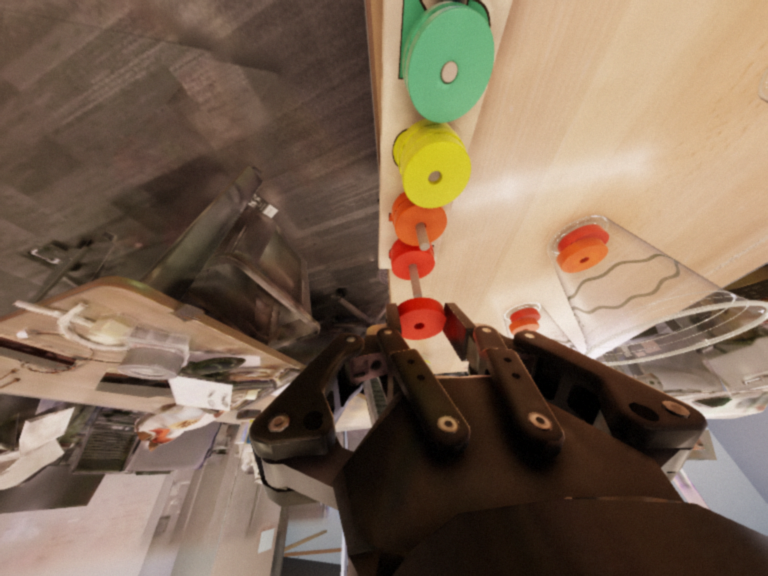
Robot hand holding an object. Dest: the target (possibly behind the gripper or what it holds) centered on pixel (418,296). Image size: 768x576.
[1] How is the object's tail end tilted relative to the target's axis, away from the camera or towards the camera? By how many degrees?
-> Towards, 7 deg
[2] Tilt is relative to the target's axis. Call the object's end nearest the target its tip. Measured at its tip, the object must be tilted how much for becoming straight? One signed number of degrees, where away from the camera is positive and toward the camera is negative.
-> -7°
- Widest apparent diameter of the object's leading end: 52 px
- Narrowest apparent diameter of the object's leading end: 31 px
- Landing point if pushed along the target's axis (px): (414, 295)
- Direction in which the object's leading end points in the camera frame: [-0.05, -0.72, 0.70]
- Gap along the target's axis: 16.4 mm
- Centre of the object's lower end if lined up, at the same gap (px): (421, 315)
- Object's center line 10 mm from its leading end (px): (420, 325)
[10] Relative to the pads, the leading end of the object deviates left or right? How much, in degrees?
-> 0 deg
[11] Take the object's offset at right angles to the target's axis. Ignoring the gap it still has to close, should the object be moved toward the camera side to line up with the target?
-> No
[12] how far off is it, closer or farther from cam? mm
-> closer, 2.3 mm
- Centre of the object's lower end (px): (417, 314)
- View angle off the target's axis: 56 deg
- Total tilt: 7 deg
